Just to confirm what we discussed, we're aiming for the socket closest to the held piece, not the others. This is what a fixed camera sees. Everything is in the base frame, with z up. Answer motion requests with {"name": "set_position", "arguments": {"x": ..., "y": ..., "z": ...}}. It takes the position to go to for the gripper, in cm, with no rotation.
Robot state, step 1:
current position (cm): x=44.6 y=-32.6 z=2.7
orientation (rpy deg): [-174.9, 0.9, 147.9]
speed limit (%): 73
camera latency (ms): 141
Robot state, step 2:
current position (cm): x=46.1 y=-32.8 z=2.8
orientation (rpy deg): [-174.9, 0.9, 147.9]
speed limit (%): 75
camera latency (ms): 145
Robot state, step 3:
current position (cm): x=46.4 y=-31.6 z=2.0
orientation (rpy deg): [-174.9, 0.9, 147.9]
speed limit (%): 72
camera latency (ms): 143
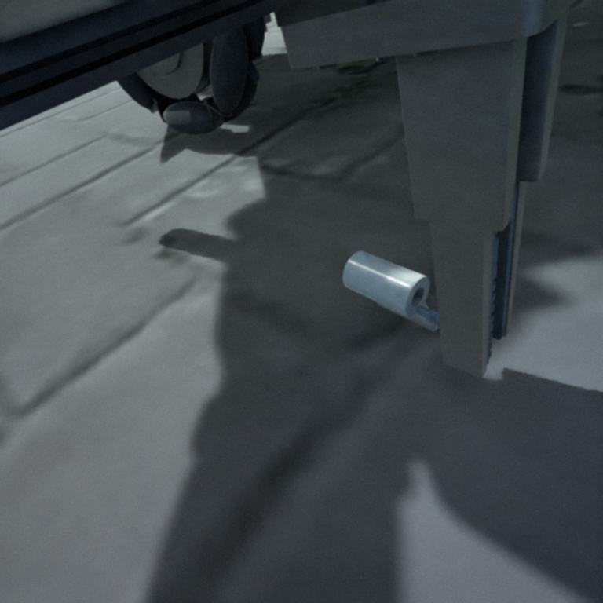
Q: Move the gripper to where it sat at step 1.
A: {"name": "set_position", "arguments": {"x": 44.6, "y": -32.6, "z": 2.7}}
